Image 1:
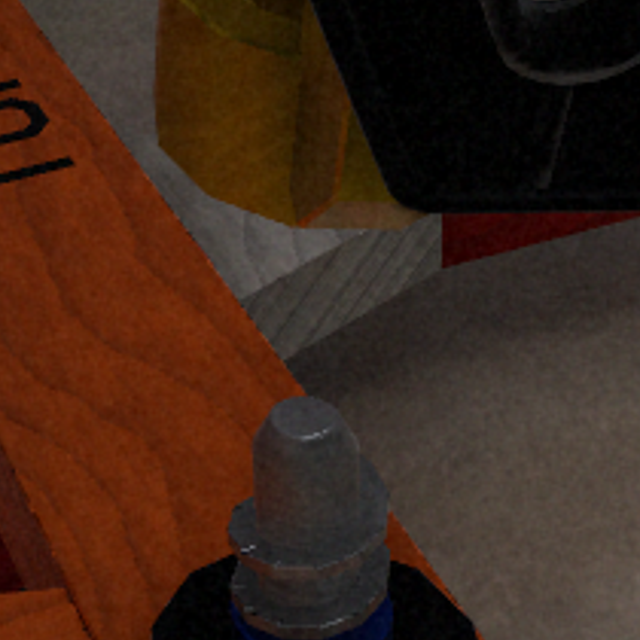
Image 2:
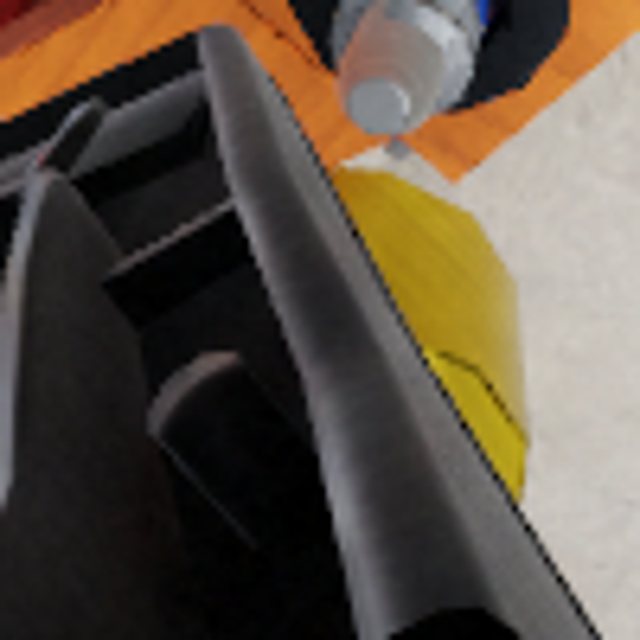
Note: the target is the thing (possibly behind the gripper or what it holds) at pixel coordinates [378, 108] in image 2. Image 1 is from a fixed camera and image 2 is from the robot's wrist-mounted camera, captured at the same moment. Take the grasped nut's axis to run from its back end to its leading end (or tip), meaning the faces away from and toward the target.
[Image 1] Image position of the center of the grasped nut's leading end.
(316, 125)

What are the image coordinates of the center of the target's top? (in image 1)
(303, 416)

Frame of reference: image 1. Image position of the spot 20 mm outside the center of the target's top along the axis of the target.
(295, 194)

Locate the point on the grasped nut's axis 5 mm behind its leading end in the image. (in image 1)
(323, 68)

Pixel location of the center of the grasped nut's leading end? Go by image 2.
(332, 311)

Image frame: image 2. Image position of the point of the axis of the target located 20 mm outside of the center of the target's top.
(323, 250)

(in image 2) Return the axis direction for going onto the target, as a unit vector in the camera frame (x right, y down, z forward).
[0.17, -0.36, 0.92]

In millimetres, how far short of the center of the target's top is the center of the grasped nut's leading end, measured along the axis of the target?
26.3 mm

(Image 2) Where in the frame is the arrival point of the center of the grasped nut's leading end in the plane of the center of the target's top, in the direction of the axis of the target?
(402, 112)

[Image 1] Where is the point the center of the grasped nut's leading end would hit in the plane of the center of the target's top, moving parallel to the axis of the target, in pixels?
(326, 424)

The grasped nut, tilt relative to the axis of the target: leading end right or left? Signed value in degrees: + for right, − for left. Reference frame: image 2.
-10

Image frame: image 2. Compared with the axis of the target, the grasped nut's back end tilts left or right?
Right

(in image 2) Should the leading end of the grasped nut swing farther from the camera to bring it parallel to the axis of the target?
Yes

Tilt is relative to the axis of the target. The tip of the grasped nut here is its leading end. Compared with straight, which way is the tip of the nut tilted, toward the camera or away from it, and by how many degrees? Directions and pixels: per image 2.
Toward the camera, 2°

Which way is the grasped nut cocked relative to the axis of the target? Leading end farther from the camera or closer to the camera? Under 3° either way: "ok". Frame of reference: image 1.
Farther

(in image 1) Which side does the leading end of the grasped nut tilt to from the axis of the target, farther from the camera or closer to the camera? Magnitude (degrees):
Farther, 7°
